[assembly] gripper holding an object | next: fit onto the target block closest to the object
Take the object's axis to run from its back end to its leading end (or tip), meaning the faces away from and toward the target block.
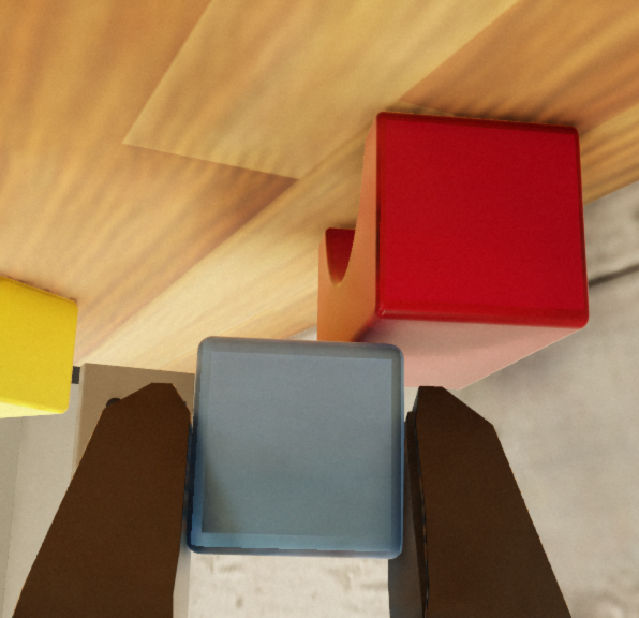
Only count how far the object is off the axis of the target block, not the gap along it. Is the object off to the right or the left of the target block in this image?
The left
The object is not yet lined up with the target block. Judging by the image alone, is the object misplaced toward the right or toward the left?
Toward the left
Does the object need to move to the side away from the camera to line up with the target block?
No
